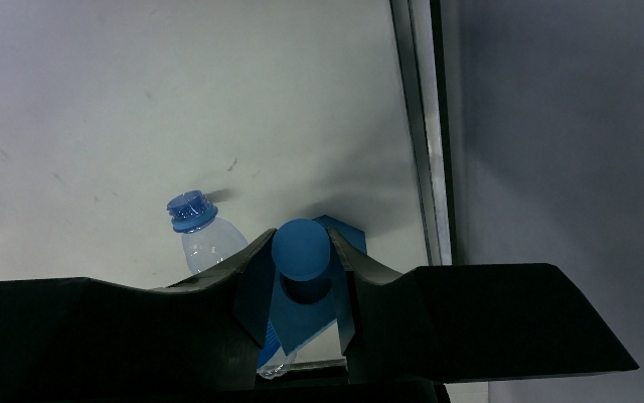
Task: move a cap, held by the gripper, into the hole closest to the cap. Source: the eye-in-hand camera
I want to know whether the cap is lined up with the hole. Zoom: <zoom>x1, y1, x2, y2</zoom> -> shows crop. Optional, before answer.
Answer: <zoom>260, 210, 390, 340</zoom>
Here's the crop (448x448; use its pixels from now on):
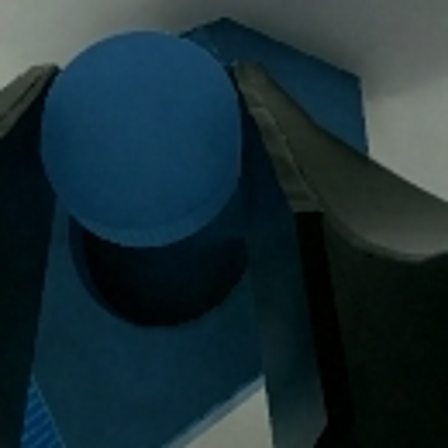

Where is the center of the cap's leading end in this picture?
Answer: [147, 146]

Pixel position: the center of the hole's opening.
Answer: [160, 221]

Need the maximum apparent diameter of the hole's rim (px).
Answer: 205 px

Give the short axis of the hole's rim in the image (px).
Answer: 185 px

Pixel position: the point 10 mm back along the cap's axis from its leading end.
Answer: [141, 126]

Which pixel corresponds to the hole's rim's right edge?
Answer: [256, 217]

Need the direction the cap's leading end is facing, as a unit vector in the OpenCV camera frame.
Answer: [0.03, 0.49, 0.87]

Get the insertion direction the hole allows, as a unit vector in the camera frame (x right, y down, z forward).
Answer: [0.21, 0.43, 0.88]

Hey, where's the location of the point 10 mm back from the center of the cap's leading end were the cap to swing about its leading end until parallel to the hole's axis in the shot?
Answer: [129, 130]

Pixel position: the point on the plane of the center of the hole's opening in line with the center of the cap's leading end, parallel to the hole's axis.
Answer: [180, 173]

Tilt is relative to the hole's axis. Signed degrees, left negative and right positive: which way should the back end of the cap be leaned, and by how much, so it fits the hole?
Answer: -10.6°

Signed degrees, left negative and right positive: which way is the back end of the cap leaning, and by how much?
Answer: +10.6°

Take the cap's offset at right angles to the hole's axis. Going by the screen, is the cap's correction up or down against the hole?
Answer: The correction is down on the screen.

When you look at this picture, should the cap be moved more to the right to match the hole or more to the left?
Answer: left

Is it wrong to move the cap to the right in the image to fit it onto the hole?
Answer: Yes

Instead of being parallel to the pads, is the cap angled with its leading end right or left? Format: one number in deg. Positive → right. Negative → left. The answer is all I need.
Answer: 2.4
